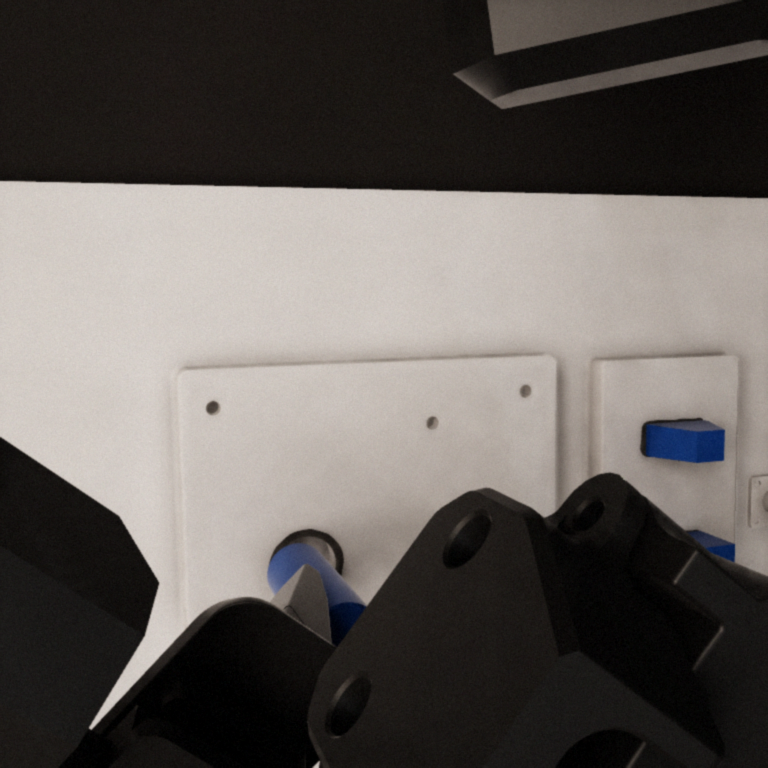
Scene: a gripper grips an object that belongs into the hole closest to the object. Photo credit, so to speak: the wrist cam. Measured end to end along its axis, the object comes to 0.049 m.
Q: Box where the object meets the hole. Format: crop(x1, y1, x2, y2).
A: crop(190, 500, 380, 690)
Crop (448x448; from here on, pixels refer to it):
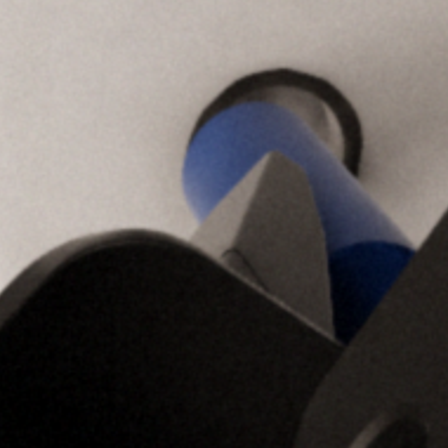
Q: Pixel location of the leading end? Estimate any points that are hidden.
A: (251, 170)
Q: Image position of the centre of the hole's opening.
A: (274, 158)
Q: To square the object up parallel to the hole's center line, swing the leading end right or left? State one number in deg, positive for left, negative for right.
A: 0
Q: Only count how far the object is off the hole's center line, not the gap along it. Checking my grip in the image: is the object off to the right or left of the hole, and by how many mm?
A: Left, 4.2 mm
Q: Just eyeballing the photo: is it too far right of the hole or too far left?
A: It's too far left.
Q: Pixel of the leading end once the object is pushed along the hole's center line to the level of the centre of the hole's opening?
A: (239, 153)
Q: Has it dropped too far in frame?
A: No
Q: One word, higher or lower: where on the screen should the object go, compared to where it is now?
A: lower
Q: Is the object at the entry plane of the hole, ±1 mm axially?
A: no
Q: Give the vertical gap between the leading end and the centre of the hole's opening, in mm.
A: 6.7
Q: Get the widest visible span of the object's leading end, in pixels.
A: 146
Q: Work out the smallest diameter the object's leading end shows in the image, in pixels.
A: 133
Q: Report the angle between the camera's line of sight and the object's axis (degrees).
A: 21
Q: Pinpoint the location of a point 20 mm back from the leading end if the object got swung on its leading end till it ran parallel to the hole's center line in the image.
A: (293, 227)
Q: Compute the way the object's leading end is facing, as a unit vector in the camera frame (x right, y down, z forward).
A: [-0.31, -0.09, 0.95]
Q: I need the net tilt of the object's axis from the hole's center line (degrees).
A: 0
